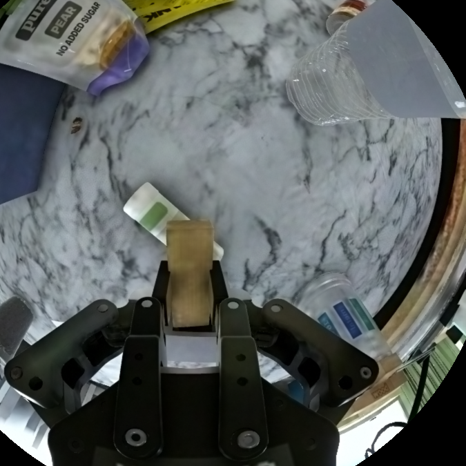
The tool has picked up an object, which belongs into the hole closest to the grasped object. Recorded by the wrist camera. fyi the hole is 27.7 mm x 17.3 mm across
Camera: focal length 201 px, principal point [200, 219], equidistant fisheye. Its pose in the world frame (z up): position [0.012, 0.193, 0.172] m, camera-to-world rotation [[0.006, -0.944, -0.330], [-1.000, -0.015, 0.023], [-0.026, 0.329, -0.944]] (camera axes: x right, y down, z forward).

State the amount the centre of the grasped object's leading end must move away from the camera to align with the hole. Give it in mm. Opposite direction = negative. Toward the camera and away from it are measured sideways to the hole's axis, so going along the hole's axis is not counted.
-0.2
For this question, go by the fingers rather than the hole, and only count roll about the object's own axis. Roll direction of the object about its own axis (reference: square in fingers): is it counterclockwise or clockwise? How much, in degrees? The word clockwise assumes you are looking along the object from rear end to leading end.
counterclockwise, 5.1 degrees
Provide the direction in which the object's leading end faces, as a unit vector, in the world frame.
[-1.00, 0.01, 0.00]
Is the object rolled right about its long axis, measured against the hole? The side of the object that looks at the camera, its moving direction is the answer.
yes
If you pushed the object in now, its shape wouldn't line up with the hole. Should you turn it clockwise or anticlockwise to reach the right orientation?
Turn it clockwise.
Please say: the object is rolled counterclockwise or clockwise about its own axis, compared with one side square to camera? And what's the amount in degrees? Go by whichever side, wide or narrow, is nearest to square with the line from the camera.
counterclockwise, 4.2 degrees
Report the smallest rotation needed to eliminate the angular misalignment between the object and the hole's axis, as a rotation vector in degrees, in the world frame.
[0, 0, 1]
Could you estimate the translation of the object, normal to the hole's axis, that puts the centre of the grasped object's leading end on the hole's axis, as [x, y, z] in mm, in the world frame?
[0.0, -3.1, -0.1]
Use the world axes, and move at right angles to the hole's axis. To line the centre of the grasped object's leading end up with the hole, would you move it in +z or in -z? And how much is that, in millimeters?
-z, 0.1 mm
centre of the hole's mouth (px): [194, 322]
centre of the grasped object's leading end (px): [190, 319]
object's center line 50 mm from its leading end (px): [189, 262]
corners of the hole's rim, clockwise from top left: [177, 313], [213, 314], [213, 331], [174, 330]
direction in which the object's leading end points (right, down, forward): [-0.02, 0.94, 0.33]
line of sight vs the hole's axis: 41.4 degrees
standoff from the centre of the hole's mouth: 3.1 mm
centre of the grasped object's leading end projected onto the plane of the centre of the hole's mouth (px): [190, 322]
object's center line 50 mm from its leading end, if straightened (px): [188, 262]
